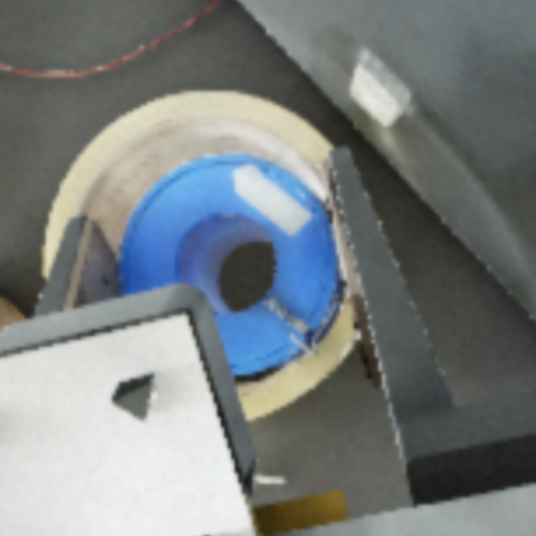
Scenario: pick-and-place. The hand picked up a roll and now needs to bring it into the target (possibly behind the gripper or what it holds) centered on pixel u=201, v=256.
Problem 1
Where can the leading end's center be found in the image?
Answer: (257, 280)
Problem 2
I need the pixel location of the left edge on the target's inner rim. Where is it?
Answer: (70, 258)
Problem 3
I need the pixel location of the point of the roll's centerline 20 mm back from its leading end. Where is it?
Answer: (245, 273)
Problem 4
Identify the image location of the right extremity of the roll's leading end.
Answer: (345, 279)
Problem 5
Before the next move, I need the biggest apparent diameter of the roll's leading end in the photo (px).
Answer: 176
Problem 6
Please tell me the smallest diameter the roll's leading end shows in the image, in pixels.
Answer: 172
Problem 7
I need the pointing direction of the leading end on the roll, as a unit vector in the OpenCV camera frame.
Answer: [0.15, 0.07, 0.99]
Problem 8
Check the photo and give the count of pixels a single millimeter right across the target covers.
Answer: 3.4
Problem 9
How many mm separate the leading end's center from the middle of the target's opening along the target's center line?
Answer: Hard to tell from this far: probably 0 to 16 mm. A closer look would settle it.
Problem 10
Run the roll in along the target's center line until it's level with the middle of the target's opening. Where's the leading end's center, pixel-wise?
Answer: (258, 280)
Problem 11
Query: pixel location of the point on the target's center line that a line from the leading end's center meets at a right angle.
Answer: (200, 255)
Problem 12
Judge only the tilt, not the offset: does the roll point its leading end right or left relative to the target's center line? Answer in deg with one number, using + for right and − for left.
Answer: -0.9
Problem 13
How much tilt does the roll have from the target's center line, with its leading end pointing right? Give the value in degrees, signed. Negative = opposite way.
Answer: -0.9
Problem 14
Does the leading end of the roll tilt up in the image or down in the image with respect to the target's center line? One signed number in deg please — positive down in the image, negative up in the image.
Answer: 0.9
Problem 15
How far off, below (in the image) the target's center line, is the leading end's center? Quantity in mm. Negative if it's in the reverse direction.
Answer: 7.4
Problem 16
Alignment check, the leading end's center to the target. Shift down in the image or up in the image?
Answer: Up
